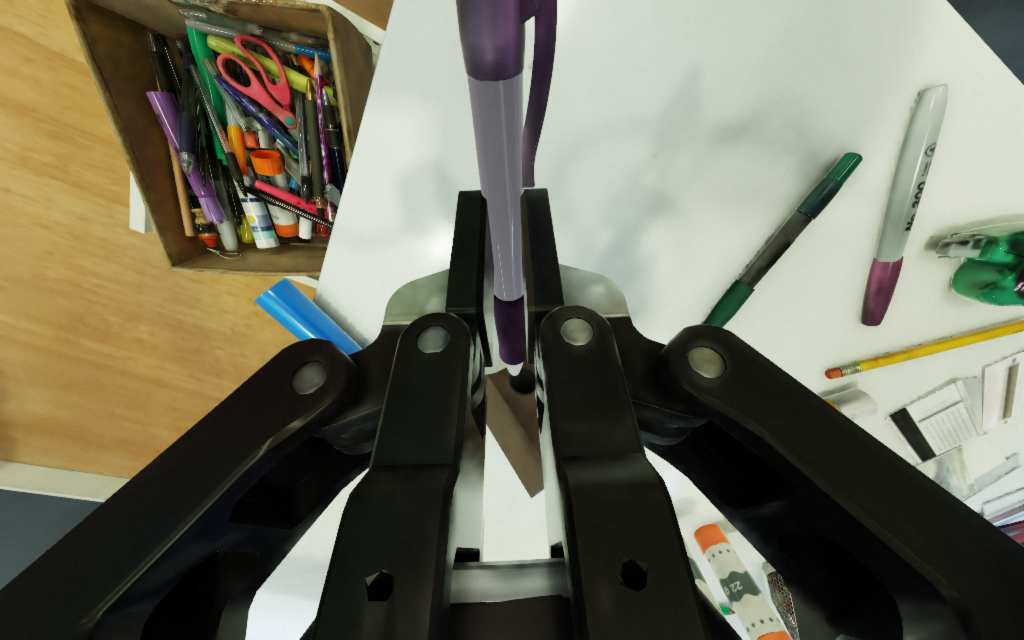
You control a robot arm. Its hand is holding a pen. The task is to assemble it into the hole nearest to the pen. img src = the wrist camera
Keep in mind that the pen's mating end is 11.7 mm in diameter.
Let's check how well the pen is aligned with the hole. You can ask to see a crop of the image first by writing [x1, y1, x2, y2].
[460, 310, 560, 410]
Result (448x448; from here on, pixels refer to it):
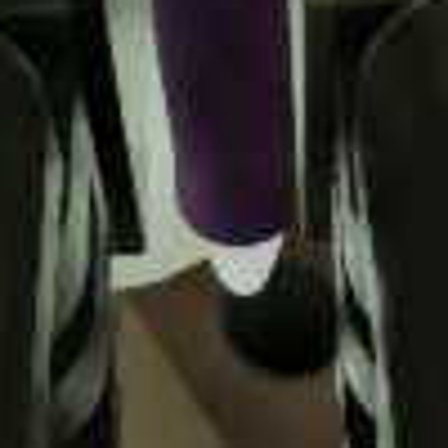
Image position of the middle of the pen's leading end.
[244, 277]
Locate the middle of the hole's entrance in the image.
[287, 319]
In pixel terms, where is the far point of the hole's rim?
[300, 268]
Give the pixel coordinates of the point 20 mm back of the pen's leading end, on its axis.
[237, 165]
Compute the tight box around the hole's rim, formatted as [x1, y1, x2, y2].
[226, 266, 348, 376]
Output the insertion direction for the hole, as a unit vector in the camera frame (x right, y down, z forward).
[-0.12, 0.63, 0.77]
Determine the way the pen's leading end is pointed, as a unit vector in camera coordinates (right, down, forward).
[0.04, 0.62, 0.79]
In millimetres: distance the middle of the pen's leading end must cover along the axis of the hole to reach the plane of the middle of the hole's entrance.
2.8 mm
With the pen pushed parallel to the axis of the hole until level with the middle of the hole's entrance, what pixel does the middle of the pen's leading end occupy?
[241, 291]
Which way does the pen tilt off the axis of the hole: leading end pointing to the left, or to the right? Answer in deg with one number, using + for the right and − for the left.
+9
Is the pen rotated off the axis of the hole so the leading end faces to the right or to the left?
Right
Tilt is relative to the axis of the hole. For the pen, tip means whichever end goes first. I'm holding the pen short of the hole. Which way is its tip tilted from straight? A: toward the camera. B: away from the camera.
B
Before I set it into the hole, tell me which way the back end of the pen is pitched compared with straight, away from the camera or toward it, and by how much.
Toward the camera by 4°
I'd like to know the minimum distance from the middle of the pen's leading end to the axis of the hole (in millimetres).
5.5
